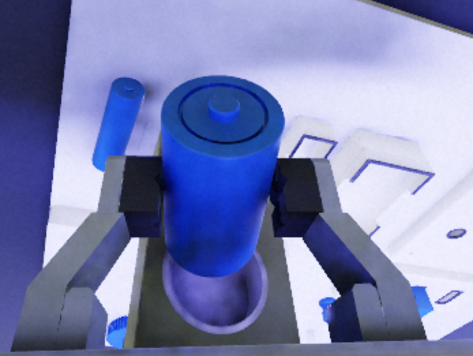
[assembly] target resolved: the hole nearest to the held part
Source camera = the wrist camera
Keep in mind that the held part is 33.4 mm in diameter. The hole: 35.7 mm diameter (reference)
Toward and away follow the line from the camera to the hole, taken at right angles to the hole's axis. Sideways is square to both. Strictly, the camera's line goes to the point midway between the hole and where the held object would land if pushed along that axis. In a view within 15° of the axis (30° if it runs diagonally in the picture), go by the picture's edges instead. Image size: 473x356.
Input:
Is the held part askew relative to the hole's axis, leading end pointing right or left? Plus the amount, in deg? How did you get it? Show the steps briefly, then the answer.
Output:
Leading end at (211, 232)
50 mm back along its center line: (221, 132)
If it were straight, that would be at (260, 137)
The difference has a component of 35.3 px left
At about 3.58 px/mm, that's 35.3 / 3.58 = 9.9 mm
Its tail end leans asin(9.9 / 50) = 11° that way, so its leading end points right
Answer: 11° right
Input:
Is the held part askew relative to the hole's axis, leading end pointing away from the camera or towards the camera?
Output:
away
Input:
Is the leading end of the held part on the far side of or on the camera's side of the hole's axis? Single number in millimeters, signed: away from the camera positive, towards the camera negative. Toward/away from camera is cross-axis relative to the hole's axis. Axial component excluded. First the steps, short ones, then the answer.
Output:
Leading end at (211, 232), hole at (216, 272)
Gap along the axis ≈ 11.6 mm
Pushed straight in, it lands at (203, 249)
Its miss has a component of 12.3 px away from the camera
Scale that way ≈ 2.46 px/mm
Offset = 12.3 / 2.46 = 5.0 mm
Answer: 5.0
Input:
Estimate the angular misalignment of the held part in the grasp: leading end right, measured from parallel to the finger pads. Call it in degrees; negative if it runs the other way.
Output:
0
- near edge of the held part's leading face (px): (188, 273)
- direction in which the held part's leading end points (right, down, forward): [-0.08, 0.77, 0.63]
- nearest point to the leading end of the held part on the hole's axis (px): (226, 256)
